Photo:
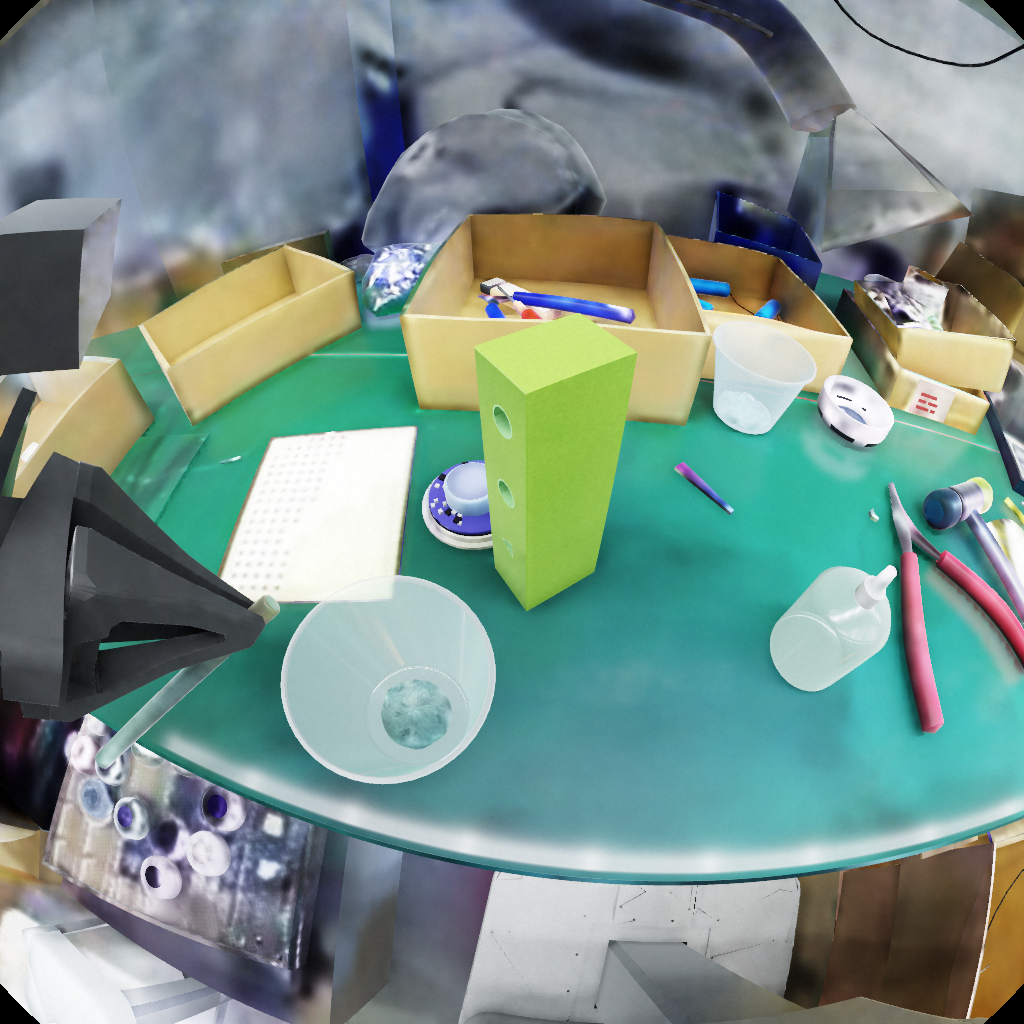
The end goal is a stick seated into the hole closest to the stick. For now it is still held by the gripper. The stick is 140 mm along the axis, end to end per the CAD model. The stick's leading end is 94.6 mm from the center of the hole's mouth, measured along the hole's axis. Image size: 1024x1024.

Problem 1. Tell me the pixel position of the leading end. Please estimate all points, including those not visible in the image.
[272, 602]
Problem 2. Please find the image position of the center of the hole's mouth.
[505, 493]
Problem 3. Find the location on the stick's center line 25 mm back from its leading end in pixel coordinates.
[229, 640]
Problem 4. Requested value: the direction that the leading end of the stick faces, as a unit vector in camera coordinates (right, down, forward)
[0.79, -0.61, 0.04]
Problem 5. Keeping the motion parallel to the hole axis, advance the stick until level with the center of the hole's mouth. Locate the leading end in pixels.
[502, 489]
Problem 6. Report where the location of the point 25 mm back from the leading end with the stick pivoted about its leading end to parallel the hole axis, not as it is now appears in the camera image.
[215, 631]
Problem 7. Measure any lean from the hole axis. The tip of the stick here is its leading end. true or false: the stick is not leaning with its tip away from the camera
true
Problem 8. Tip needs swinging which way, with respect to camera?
Away from the camera.
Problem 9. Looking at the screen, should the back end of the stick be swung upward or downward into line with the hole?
upward
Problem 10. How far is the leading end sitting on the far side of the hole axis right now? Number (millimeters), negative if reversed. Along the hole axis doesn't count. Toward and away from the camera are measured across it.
1.3
